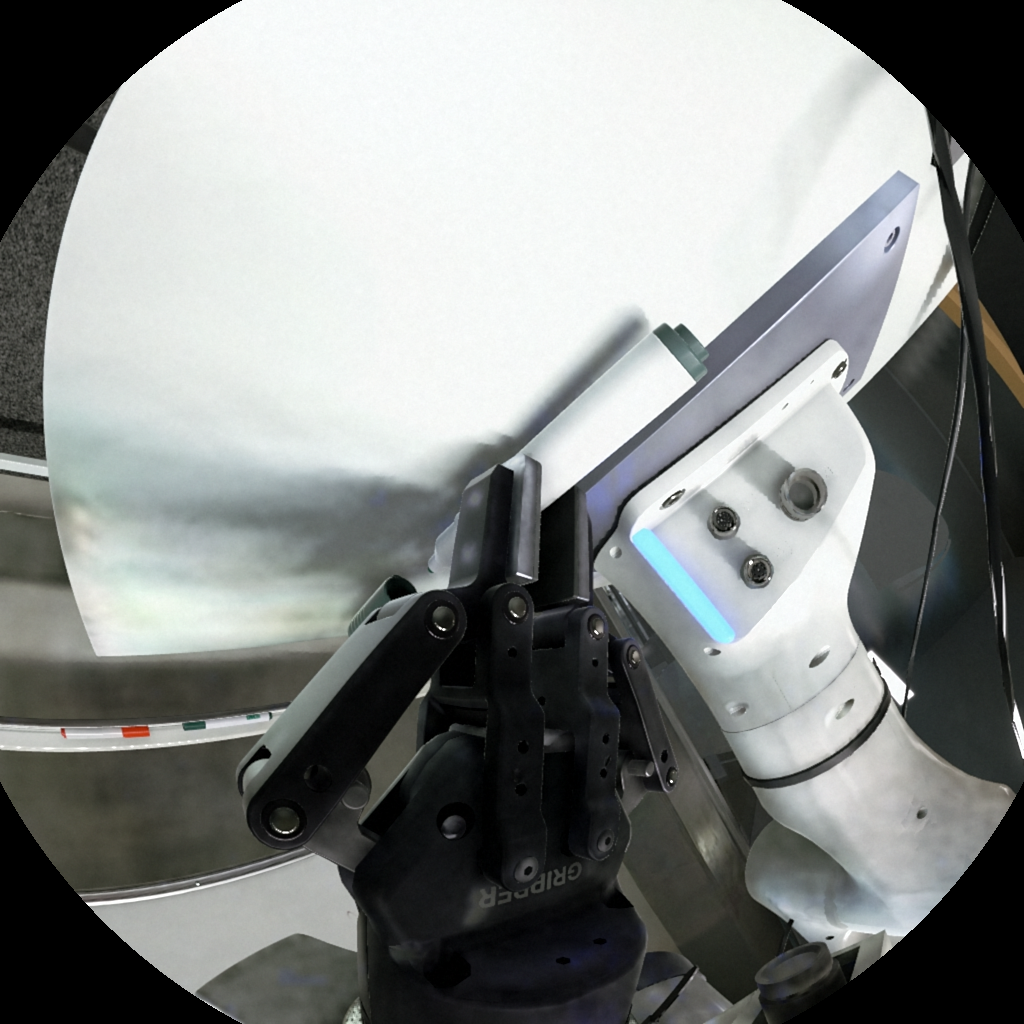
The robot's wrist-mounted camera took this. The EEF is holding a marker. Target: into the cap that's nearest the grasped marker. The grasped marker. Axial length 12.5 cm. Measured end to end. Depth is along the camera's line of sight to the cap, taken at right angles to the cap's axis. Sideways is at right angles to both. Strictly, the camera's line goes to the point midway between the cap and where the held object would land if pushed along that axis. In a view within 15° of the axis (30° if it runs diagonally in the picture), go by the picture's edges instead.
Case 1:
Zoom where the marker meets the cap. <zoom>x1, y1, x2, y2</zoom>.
<zoom>350, 520, 460, 630</zoom>
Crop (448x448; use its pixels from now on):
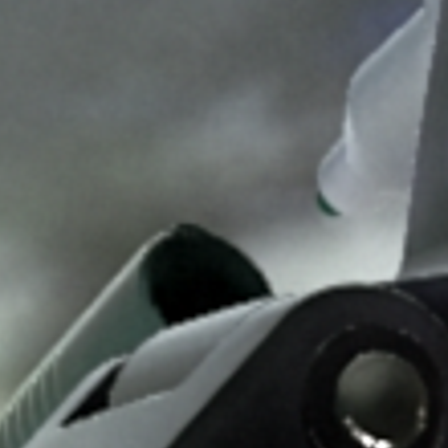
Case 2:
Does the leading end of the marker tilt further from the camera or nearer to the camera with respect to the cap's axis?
Further
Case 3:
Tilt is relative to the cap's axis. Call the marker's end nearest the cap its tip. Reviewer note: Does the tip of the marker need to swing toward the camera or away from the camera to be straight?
The tip needs to swing 6° toward the camera.
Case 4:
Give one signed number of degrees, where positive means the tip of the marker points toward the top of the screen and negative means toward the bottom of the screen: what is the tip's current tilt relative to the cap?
2
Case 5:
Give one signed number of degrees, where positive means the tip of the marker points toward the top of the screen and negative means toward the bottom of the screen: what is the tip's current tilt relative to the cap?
2
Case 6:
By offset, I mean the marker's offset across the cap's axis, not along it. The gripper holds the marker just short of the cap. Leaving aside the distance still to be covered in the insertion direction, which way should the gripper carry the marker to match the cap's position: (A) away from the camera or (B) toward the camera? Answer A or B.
B
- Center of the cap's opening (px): (213,296)
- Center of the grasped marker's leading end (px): (326,206)
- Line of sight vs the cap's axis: 44 degrees
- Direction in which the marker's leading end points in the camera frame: [-0.64, 0.55, 0.53]
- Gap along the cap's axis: 18 mm
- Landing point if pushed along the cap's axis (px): (237,296)
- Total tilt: 6 degrees
